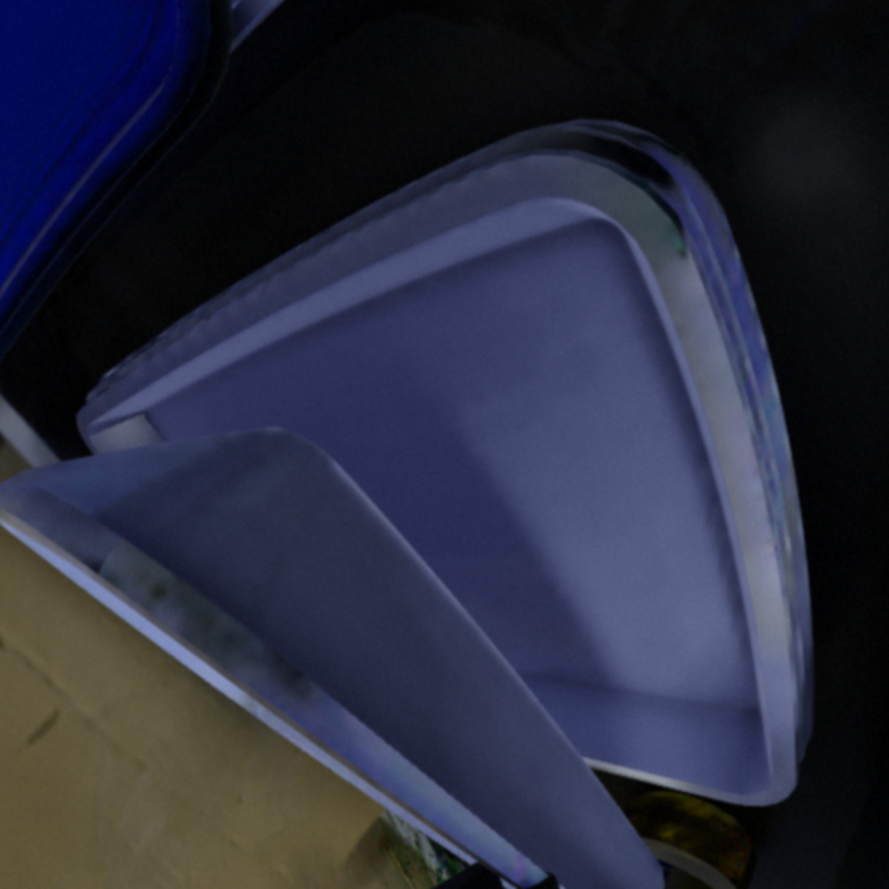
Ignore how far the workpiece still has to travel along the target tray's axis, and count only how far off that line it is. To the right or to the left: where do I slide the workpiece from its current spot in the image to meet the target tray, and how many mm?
To the right, 15 mm

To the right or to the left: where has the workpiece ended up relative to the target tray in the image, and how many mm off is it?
To the left, 15 mm

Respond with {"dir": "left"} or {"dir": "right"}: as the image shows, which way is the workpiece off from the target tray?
{"dir": "left"}

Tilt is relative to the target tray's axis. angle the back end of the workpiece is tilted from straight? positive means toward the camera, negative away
-12°

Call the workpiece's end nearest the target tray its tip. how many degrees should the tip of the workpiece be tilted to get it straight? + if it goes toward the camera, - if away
-12°

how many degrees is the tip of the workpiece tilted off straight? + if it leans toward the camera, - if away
+12°
